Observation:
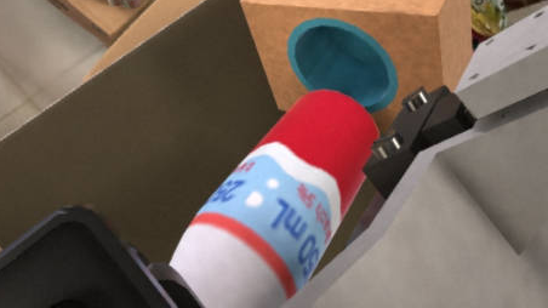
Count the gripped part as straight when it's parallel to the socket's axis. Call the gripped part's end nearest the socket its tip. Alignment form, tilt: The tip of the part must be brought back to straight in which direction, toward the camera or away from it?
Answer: The tip must be brought back 8° toward the camera.
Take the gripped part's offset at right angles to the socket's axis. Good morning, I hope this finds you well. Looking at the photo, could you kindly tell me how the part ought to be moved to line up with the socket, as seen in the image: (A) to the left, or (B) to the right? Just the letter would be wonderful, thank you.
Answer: A
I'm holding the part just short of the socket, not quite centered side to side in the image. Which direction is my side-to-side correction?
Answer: Leftward.
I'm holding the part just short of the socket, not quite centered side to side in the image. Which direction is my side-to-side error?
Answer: Rightward.
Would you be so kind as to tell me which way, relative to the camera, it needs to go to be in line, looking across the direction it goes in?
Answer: Toward the camera
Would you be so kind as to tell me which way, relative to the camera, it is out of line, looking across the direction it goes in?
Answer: Away from the camera
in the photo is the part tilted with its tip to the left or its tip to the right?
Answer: right
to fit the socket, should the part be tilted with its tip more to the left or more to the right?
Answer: left
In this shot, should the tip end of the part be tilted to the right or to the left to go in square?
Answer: It should be tilted to the left.
